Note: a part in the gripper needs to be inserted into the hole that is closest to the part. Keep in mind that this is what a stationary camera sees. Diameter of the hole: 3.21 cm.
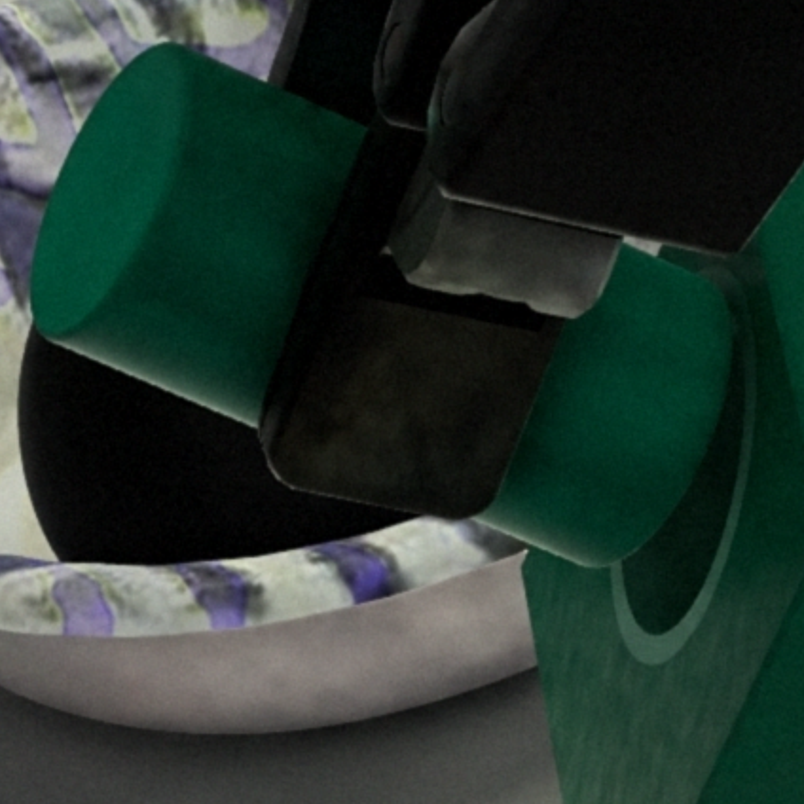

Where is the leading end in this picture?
x=649, y=424
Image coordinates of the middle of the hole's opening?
x=681, y=464
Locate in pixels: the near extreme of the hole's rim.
x=737, y=475
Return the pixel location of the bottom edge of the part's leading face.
x=592, y=569
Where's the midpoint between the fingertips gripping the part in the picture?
x=326, y=385
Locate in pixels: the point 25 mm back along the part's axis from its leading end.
x=419, y=324
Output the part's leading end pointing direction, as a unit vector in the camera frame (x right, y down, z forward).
[0.84, 0.37, 0.40]
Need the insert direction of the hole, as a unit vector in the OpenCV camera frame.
[0.94, 0.17, 0.31]
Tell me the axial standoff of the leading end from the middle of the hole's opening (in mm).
4 mm
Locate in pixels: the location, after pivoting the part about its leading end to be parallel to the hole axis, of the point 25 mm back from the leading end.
x=393, y=378
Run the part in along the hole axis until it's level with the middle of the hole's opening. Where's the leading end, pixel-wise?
x=692, y=432
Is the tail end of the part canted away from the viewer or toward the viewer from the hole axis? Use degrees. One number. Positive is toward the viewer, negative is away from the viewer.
7
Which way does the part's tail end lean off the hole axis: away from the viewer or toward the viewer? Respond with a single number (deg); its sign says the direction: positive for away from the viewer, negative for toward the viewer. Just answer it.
-7
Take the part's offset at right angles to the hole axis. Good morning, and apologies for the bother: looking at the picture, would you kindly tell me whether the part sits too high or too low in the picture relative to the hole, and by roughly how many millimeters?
Too high, by 3 mm
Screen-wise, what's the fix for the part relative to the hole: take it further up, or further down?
Take it further down on the screen.
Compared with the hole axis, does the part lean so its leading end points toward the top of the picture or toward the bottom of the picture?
Down
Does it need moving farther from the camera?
Yes.
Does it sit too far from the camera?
No.
